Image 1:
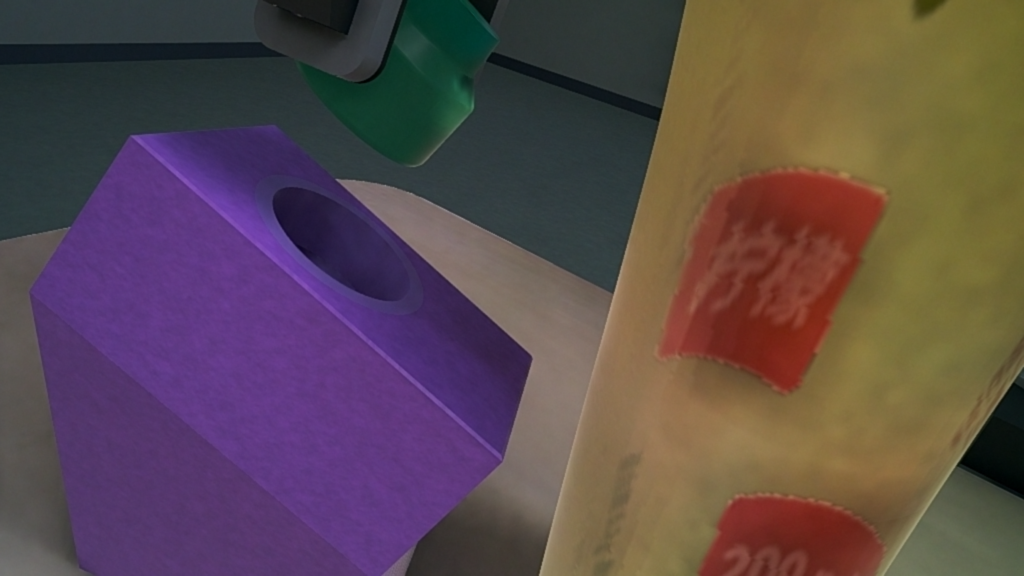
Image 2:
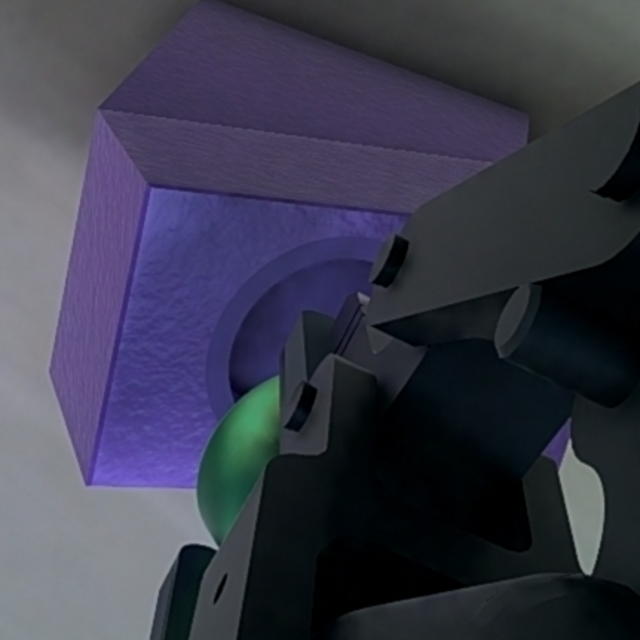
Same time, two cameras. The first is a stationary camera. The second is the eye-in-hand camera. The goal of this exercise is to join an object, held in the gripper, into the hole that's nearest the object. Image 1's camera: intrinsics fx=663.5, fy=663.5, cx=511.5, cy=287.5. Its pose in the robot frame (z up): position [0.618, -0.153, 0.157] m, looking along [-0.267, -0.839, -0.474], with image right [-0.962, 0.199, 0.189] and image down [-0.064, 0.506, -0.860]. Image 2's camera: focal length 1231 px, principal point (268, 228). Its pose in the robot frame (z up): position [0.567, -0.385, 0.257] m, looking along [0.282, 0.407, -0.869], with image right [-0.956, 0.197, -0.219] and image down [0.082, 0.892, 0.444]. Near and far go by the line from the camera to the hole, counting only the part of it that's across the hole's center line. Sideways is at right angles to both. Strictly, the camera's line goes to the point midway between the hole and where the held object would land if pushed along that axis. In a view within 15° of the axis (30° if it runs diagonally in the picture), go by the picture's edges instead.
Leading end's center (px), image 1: (360, 108)
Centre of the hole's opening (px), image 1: (345, 242)
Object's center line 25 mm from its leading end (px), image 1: (449, 11)
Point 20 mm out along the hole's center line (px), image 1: (403, 172)
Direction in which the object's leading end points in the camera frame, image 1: [-0.72, 0.63, 0.29]
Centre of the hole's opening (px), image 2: (330, 356)
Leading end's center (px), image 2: (299, 461)
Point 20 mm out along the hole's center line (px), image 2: (378, 418)
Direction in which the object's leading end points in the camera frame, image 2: [-0.39, -0.37, 0.84]
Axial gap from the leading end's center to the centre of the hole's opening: 2.52 cm
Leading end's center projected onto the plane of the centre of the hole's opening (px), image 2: (247, 377)
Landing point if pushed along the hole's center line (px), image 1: (287, 203)
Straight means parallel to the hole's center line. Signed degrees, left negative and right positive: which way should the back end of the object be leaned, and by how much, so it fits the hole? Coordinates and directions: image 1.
-5°
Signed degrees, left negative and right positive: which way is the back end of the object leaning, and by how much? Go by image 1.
+5°
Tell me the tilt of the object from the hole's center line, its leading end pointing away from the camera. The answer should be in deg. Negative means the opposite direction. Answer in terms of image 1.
1
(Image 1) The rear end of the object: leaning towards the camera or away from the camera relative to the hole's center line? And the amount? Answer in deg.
Towards, 1°
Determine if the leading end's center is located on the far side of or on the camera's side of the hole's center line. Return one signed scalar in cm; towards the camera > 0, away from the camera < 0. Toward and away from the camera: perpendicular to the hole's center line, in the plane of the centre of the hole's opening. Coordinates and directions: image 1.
0.17
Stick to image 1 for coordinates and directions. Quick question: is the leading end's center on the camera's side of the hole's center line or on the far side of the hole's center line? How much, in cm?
Camera's side, 0.17 cm
